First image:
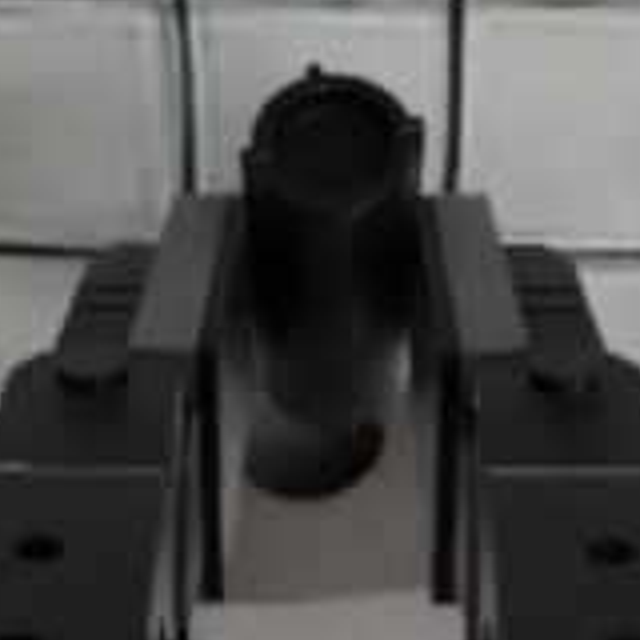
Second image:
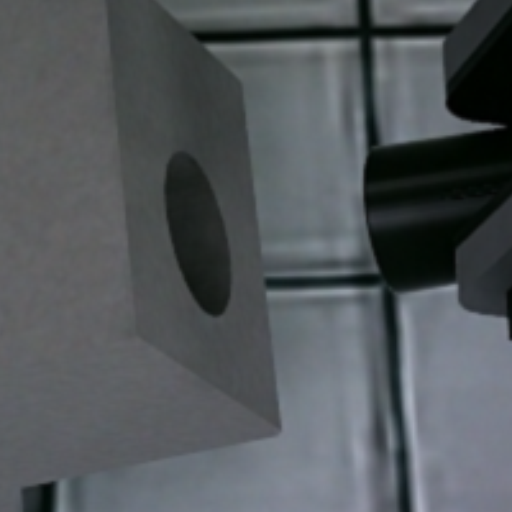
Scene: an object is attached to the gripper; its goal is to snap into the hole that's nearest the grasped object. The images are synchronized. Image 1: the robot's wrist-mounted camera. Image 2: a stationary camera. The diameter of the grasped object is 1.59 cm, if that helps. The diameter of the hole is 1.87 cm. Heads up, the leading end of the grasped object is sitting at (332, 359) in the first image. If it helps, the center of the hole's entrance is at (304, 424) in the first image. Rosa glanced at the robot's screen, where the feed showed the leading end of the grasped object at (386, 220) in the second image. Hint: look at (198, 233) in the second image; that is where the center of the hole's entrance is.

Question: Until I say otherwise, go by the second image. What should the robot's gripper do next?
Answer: Tilt the object's rear end 4 degrees toward the top of the picture, pivoting on its leading end. Move the object 3.2 mm toward the top of the picture and 3.7 mm away from the viewer. Then push it straight in.
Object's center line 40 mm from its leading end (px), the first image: (333, 150)
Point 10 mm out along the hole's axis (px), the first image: (297, 389)
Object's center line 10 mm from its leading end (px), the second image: (478, 205)
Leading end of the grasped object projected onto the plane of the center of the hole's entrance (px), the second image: (194, 265)
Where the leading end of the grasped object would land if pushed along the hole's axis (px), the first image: (344, 439)
